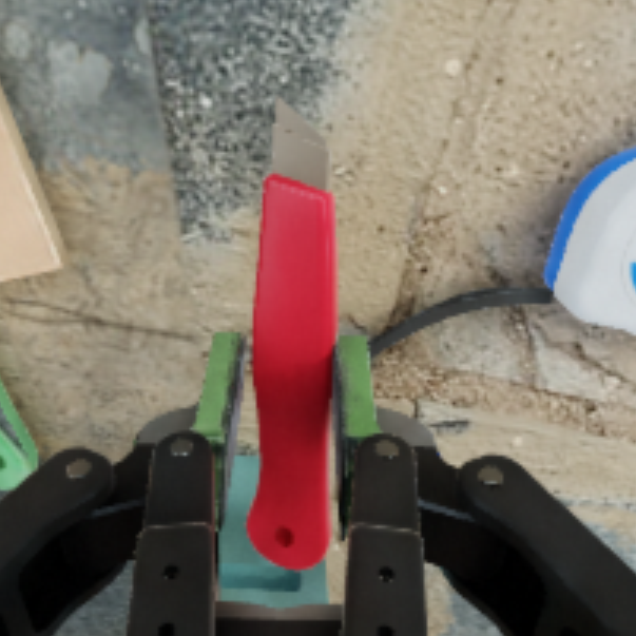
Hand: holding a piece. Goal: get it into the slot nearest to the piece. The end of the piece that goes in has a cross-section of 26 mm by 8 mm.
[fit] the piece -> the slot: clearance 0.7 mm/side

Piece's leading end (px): (287, 561)
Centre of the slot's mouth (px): (259, 577)
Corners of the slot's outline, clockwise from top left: (217, 563), (301, 567), (302, 592), (214, 587)
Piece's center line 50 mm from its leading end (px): (289, 429)
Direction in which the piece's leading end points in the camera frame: [-0.02, 0.92, 0.40]
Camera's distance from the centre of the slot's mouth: 21.3 cm
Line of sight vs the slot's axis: 41°
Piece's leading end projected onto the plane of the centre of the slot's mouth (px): (285, 578)
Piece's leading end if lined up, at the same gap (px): (260, 559)
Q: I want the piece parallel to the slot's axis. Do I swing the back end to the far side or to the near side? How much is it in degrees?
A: 0°
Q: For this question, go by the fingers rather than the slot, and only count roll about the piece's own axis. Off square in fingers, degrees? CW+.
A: +18°
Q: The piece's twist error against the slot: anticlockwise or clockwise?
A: The twist error is clockwise.
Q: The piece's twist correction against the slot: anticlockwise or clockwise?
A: The twist correction is anticlockwise.
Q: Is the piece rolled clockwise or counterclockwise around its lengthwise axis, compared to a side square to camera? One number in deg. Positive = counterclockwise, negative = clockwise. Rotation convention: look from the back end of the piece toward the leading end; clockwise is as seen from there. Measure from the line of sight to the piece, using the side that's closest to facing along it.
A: -19
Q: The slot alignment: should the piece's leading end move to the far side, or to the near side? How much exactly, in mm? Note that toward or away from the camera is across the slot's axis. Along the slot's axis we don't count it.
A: Near side, 0.6 mm
